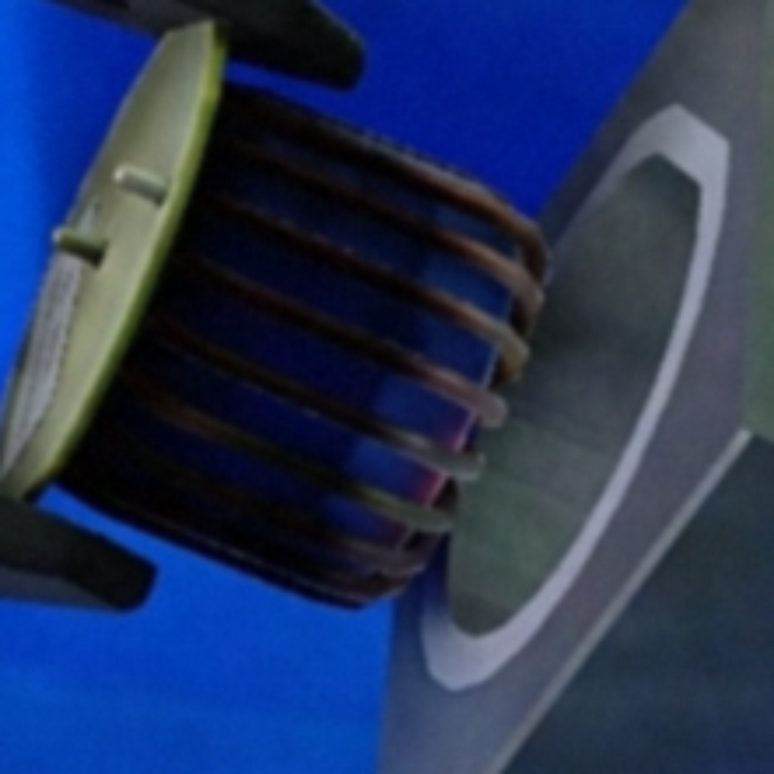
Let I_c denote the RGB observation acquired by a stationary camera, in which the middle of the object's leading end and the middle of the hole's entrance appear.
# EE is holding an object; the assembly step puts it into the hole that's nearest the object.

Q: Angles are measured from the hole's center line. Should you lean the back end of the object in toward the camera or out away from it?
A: toward

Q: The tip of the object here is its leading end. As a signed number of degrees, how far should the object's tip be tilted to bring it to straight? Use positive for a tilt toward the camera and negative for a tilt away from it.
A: -3°

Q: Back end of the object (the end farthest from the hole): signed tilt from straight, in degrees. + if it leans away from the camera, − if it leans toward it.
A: 3°

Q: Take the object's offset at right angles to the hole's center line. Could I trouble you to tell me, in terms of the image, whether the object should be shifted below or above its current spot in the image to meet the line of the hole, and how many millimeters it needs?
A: Above, 4 mm

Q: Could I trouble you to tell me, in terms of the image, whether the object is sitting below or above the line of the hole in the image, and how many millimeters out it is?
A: Below, 4 mm

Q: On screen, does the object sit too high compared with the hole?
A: No

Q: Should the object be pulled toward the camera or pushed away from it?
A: pulled

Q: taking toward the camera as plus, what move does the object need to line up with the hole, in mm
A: +13 mm
